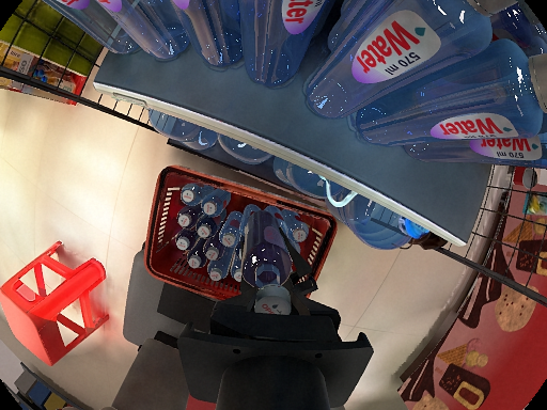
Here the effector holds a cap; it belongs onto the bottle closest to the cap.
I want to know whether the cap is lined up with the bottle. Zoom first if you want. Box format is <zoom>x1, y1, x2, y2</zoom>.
<zoom>230, 240, 340, 350</zoom>
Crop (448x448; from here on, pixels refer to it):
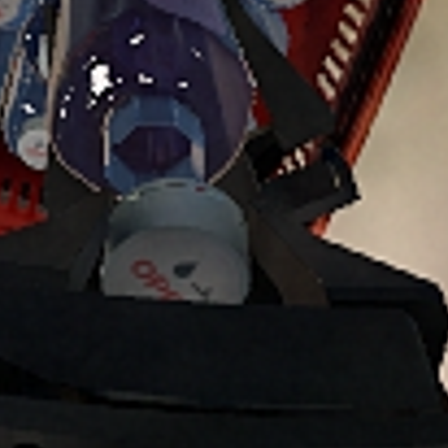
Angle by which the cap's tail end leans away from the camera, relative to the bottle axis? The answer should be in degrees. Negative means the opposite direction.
-1
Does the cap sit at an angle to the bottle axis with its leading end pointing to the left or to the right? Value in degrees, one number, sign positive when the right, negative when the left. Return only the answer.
+5
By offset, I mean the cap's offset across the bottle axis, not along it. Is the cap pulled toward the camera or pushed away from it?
pushed
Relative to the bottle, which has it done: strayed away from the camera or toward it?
away
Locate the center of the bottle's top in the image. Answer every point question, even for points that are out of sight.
[155, 164]
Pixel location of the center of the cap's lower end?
[176, 236]
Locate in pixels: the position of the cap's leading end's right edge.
[246, 230]
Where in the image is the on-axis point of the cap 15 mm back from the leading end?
[175, 273]
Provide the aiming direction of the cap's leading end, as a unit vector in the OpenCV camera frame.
[0.01, -0.17, 0.99]
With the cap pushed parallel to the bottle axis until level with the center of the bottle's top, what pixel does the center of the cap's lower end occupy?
[168, 173]
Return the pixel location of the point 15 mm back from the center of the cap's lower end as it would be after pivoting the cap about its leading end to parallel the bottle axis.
[181, 273]
